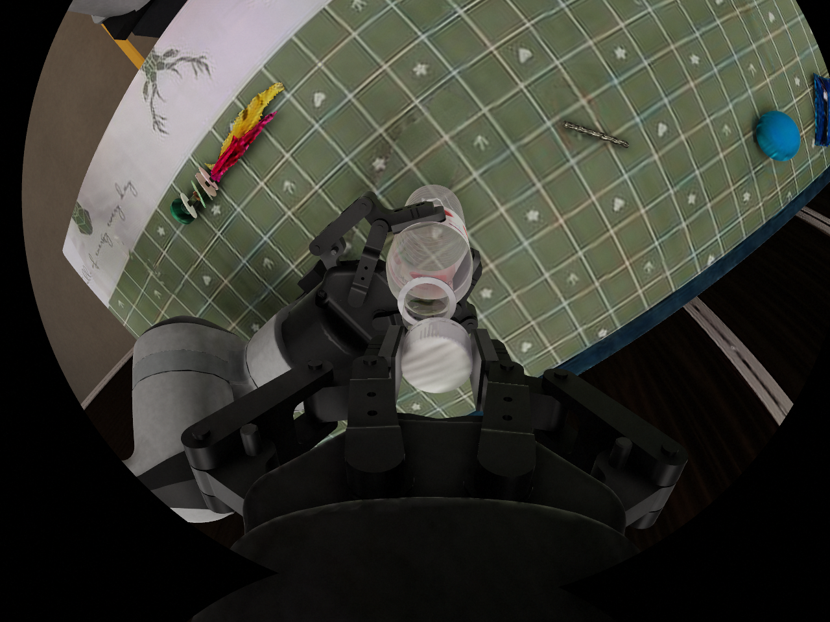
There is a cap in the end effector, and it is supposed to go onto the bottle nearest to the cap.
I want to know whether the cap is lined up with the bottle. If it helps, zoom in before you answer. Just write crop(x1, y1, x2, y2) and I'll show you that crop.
crop(360, 250, 510, 400)
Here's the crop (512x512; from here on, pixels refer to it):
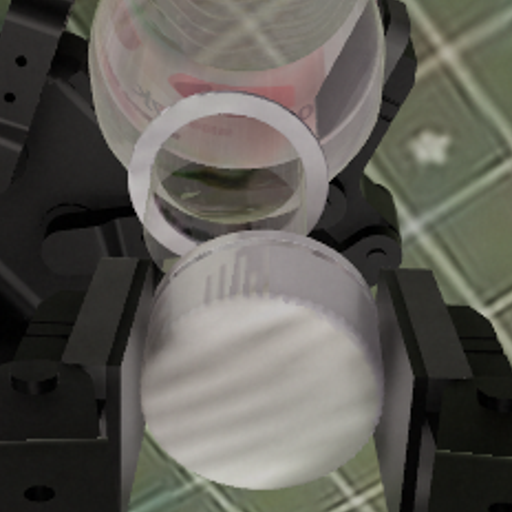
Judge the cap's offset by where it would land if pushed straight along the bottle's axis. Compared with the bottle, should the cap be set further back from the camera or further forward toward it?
Further back
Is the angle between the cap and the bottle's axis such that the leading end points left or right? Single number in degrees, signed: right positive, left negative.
0
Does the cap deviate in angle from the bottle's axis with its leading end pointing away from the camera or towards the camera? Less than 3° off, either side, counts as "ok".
ok
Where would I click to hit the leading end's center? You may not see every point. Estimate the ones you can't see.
[263, 328]
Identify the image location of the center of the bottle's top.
[228, 184]
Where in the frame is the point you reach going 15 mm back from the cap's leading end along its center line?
[261, 397]
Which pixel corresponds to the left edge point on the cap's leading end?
[148, 323]
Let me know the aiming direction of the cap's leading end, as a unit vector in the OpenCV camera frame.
[0.07, -0.49, 0.87]
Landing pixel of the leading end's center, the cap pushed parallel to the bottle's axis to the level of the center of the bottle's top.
[266, 176]
